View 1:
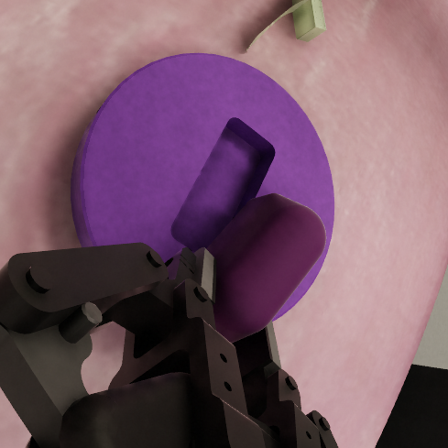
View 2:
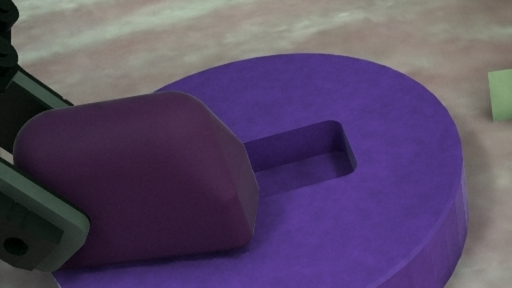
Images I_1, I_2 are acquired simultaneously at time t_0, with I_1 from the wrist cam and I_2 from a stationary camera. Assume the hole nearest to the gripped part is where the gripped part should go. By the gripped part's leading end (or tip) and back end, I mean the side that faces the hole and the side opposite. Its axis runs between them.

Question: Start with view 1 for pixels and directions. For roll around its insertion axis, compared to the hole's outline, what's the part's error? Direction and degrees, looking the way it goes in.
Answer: Clockwise 14°
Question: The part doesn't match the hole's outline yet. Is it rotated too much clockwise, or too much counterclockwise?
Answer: It's rotated too much clockwise.
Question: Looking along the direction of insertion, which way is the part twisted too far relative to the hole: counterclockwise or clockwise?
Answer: clockwise
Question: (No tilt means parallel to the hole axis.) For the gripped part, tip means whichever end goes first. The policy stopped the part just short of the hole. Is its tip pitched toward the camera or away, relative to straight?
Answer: Its tip is pitched away from the camera.
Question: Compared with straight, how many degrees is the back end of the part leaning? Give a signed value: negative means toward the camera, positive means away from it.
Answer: -3°
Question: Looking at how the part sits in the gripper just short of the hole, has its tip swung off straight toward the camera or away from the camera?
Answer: Its tip has swung 3° away from the camera.
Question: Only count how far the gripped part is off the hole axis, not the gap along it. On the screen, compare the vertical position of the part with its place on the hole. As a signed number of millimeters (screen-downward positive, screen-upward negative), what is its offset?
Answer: +34 mm
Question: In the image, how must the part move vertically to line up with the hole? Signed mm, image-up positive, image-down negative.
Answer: +34 mm
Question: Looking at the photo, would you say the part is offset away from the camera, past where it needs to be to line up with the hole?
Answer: No
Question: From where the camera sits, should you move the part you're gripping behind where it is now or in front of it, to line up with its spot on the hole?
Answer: Behind
